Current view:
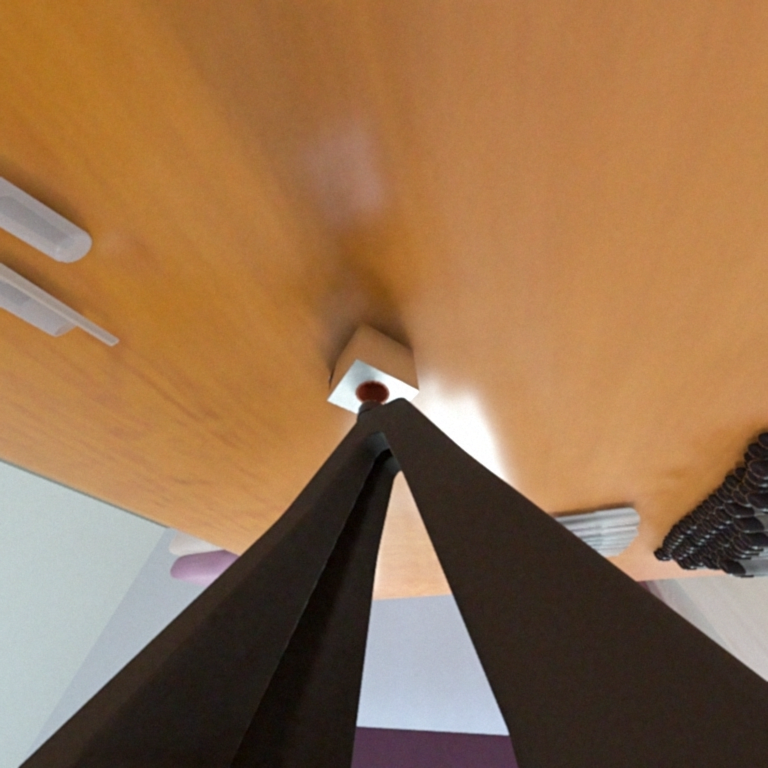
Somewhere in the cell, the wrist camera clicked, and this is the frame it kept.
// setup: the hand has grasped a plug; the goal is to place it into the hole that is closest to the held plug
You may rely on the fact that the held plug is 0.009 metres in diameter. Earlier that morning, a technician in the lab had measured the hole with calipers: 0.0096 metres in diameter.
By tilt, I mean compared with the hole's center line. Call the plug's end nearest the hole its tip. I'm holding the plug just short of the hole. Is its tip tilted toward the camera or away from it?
Away from the camera.
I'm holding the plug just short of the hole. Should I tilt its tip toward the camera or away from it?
Toward the camera.
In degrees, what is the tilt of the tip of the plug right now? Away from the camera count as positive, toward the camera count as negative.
+10°
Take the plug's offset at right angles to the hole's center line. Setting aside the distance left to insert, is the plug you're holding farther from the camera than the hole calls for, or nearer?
Farther
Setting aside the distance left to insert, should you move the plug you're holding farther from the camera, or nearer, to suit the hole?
Nearer
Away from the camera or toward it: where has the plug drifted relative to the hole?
Away from it
